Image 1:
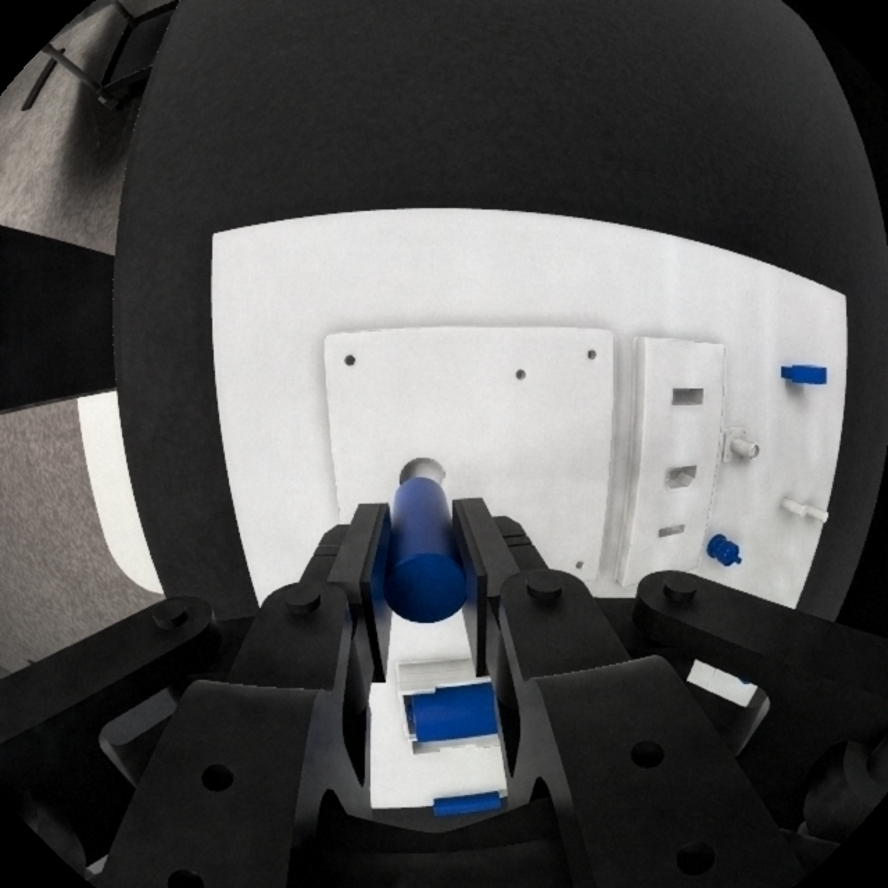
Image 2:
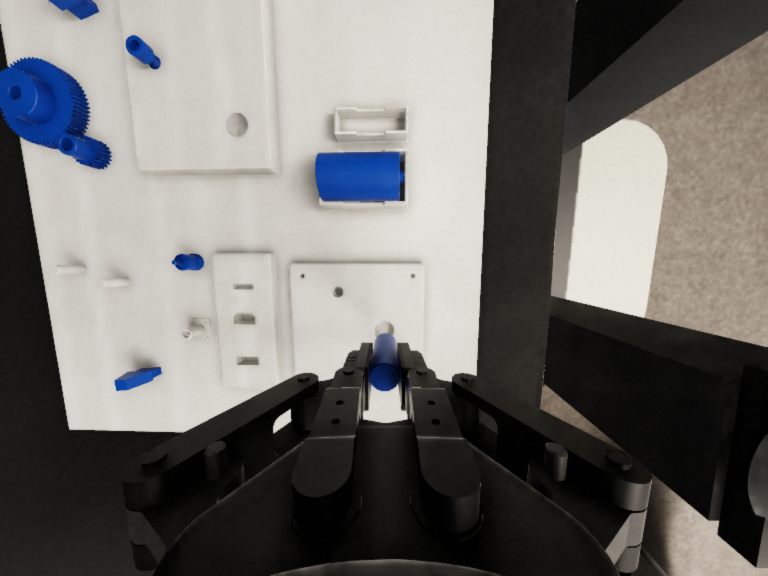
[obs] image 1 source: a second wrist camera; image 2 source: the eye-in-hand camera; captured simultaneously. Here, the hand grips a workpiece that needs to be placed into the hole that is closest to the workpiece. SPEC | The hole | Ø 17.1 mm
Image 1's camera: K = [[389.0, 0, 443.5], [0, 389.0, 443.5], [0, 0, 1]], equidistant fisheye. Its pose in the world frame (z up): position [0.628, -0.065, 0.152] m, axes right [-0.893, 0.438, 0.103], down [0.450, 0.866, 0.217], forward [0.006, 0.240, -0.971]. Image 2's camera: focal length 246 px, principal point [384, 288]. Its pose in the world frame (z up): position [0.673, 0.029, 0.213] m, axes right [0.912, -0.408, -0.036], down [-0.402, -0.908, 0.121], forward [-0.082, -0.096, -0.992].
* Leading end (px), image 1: [420, 502]
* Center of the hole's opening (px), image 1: [423, 480]
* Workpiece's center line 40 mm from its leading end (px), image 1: [424, 567]
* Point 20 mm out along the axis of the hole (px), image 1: [426, 499]
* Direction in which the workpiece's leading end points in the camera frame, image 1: [-0.08, -0.20, 0.98]
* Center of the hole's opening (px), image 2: [383, 330]
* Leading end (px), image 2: [385, 343]
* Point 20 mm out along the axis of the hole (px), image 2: [382, 338]
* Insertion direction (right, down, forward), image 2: [0.04, -0.12, 0.99]
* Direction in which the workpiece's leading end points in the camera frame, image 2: [0.01, -0.14, 0.99]
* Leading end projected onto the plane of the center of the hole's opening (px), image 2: [386, 332]
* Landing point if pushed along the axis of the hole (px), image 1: [416, 476]
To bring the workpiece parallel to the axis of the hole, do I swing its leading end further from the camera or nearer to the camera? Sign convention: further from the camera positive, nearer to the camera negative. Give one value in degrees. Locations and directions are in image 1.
-1
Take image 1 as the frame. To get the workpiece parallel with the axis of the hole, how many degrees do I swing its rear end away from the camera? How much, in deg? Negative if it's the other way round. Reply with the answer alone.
1
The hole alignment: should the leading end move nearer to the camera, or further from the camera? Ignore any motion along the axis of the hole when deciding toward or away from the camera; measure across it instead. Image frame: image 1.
Further
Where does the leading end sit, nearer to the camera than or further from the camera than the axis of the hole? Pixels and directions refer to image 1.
Nearer
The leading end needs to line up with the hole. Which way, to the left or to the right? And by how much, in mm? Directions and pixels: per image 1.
Right, 2 mm
